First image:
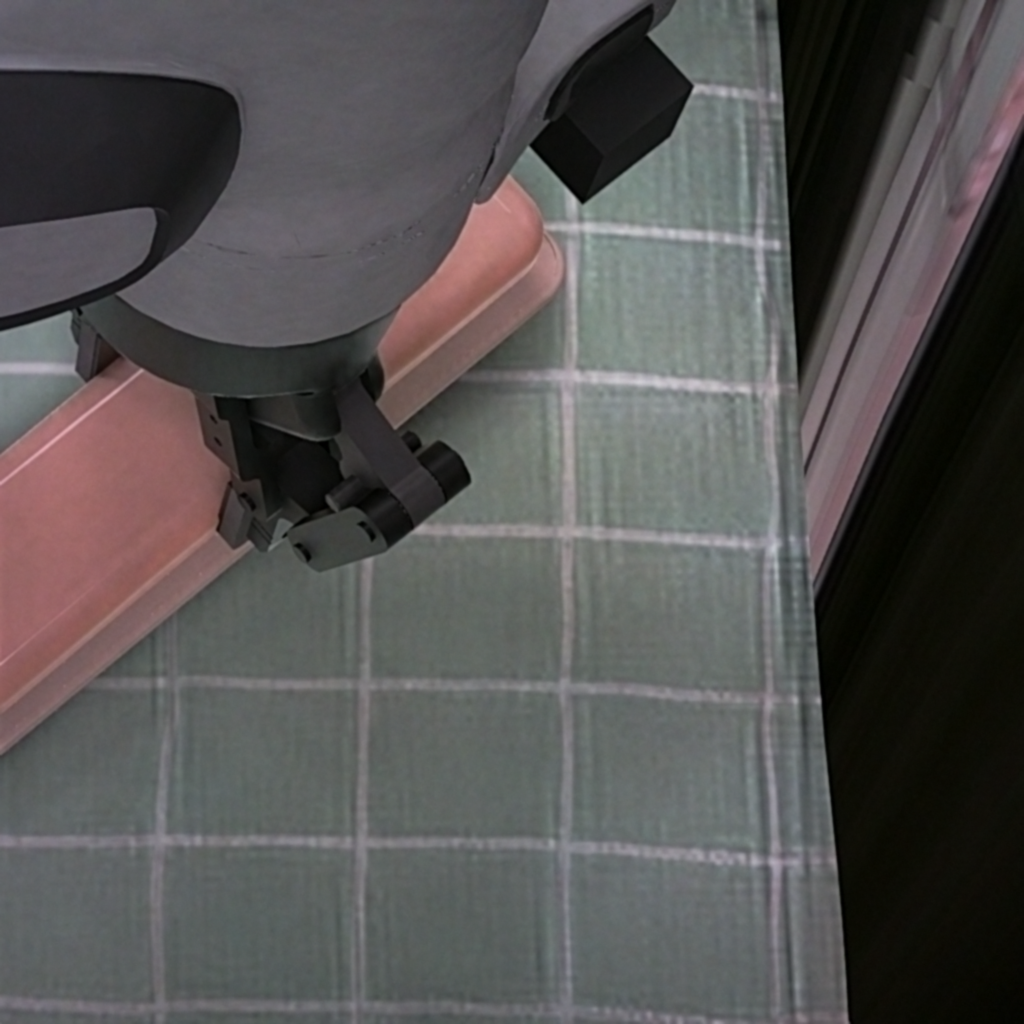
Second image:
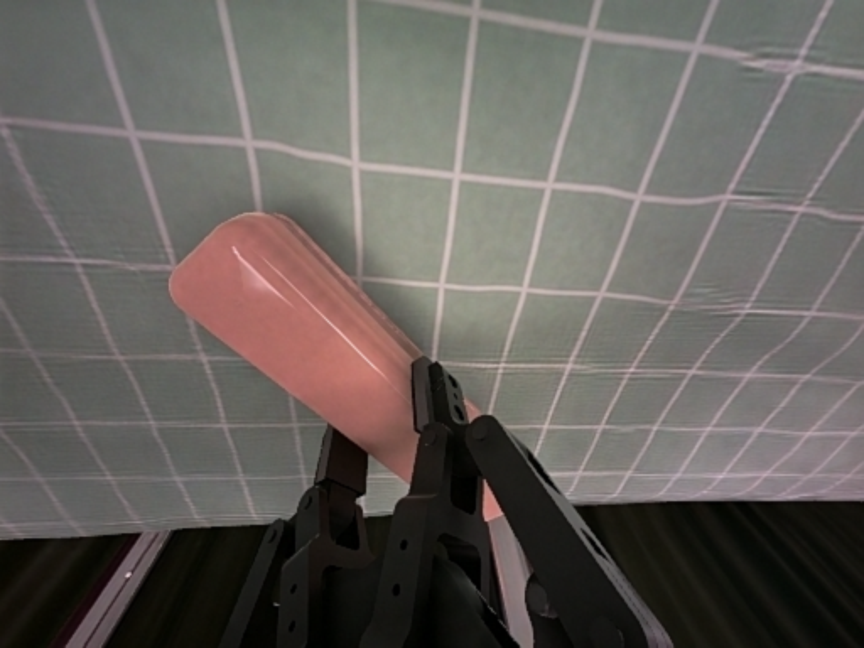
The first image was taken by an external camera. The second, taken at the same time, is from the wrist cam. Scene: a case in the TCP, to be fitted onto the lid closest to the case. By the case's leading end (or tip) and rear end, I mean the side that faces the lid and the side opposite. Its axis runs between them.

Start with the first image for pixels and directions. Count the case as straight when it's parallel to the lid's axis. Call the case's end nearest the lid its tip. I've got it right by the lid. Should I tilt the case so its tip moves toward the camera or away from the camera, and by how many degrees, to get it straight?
Tip toward the camera, 4°

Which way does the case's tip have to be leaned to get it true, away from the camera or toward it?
Toward

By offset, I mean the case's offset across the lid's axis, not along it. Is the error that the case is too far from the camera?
Yes

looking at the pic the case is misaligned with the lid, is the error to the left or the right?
to the left

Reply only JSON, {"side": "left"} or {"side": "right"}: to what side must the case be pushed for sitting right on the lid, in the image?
{"side": "right"}
